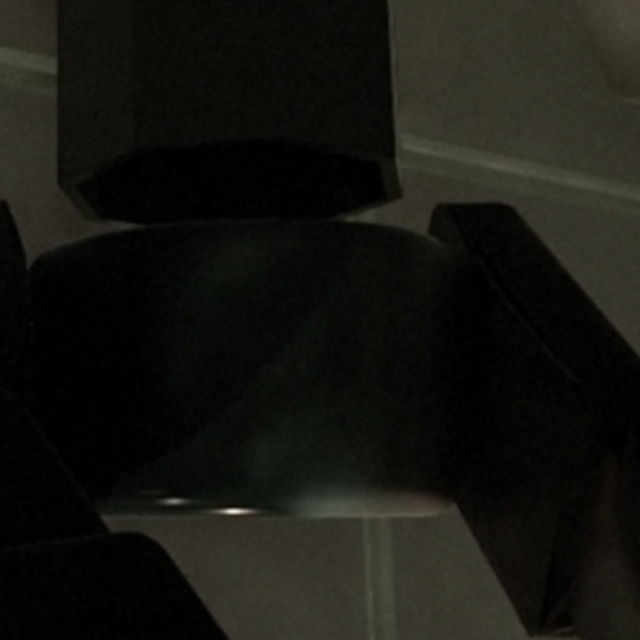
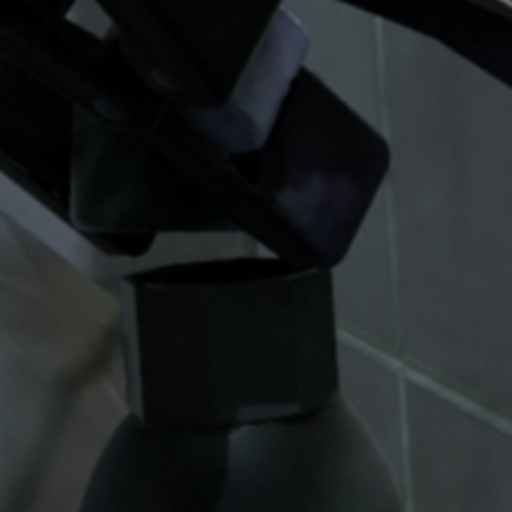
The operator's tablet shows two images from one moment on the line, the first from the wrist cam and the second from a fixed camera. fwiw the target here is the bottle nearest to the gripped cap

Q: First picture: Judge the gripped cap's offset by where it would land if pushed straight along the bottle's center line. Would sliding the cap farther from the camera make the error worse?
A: No
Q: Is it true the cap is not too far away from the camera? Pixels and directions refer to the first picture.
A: Yes
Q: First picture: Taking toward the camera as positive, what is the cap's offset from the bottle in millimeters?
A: 5.5 mm
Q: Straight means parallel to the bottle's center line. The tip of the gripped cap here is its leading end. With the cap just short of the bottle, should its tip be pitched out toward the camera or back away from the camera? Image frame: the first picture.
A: Back away from the camera
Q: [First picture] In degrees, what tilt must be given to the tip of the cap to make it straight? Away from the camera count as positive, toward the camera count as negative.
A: +7°
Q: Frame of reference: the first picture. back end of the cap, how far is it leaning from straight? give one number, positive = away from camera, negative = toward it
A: +7°
